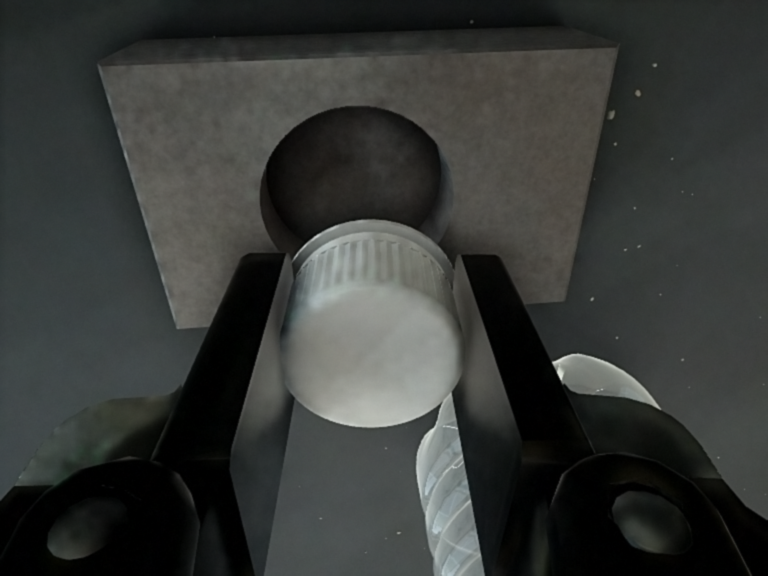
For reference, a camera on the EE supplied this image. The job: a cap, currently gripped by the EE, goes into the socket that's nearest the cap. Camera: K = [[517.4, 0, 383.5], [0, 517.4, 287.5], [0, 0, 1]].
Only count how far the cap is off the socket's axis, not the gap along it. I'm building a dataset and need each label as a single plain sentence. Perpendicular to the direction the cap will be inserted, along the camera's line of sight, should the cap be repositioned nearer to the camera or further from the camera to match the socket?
It should be repositioned nearer to the camera.
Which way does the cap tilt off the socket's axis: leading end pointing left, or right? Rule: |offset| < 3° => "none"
Right
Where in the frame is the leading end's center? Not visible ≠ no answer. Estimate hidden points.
(371, 296)
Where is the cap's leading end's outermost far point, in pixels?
(379, 360)
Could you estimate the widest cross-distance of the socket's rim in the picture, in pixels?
194 px
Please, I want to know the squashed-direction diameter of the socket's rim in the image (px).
179 px
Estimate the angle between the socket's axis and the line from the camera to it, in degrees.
24°
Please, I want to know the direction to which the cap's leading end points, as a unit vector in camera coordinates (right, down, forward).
[-0.02, -0.55, 0.83]
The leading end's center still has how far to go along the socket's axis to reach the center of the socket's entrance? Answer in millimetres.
3.1 mm
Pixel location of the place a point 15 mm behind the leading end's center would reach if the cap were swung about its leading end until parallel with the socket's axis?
(379, 358)
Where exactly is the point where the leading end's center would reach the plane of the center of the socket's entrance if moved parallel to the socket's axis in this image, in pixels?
(369, 285)
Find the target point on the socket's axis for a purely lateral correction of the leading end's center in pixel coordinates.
(359, 213)
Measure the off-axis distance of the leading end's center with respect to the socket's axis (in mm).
14.4 mm
